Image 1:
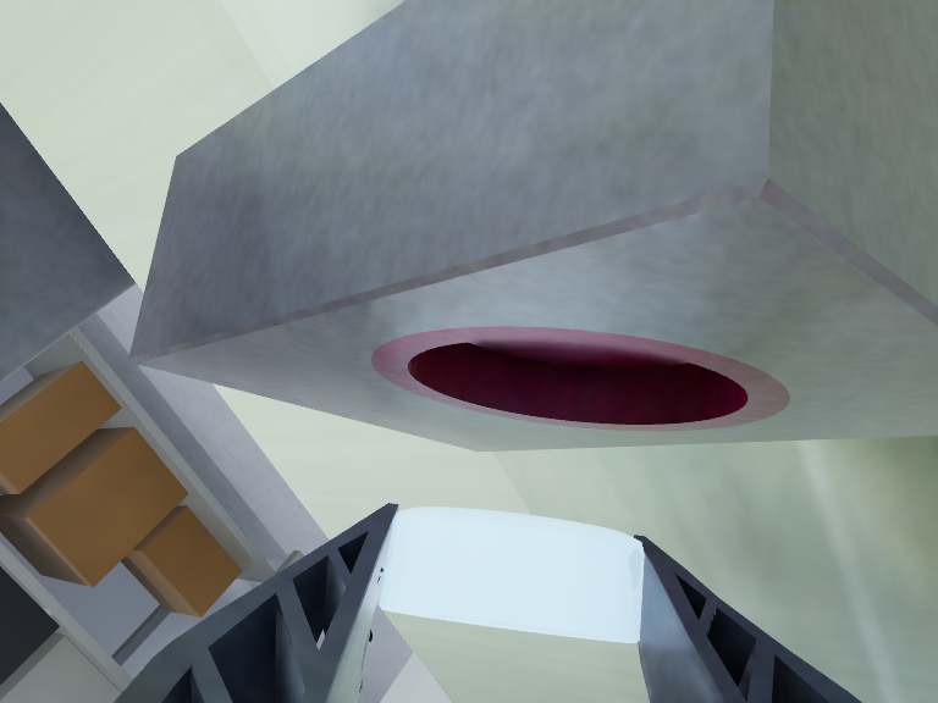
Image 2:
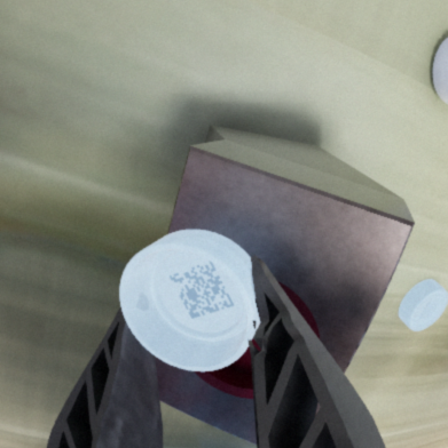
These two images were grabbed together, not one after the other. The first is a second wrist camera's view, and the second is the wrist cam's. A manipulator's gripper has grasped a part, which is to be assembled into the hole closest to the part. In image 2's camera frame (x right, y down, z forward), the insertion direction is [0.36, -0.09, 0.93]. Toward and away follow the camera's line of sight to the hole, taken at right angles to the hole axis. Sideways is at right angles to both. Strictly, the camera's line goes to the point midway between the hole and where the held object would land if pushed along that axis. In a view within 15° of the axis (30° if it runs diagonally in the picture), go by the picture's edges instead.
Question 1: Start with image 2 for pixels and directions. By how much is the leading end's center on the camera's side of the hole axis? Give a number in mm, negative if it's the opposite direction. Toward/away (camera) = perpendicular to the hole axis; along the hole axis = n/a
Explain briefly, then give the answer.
Image 2: leading end at x=202, y=289, hole at x=243, y=339
Image 1: leading end at x=518, y=524, hole at x=572, y=389
Let g be the gap along the axis, d the offset away from image 2's camera, and s the offset to the right in image 2
s ≈ -16.7 mm
In image 2 it looks -5.8 mm out along the axis: 0.57 g + 0.81 d + 0.1 s = -5.8
In image 1 it looks 18.2 mm out along the axis: 0.97 g - 0.1 d - 0.2 s = 18.2
Solving: g = 13.8 mm, d = -14.8 mm
Answer: +14.8
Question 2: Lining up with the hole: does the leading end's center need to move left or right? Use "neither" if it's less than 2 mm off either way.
right
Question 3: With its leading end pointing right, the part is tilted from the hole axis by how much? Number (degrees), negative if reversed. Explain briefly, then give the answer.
Leading end at x=202, y=289
10 mm back along its center line: x=186, y=307
If it were straight, that would be at x=185, y=306
The difference has a component of 0.9 px right
At about 4.44 px/mm, that's 0.9 / 4.44 = 0.2 mm
Its back end leans asin(0.2 / 10) = 1° that way, so its leading end points left
Answer: -1
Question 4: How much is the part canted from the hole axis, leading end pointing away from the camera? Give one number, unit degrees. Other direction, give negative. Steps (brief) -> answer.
If it were straight, the part would be seen about 33° from end-on
It's seen about 33° from end-on
Its back end leans 33 - 33 = 0°
Answer: 0
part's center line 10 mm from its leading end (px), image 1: x=509, y=604
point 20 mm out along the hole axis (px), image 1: x=555, y=578
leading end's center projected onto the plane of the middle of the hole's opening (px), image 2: x=221, y=270
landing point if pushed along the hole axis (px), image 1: x=529, y=421
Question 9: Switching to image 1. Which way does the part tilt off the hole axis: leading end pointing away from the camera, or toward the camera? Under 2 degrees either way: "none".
none
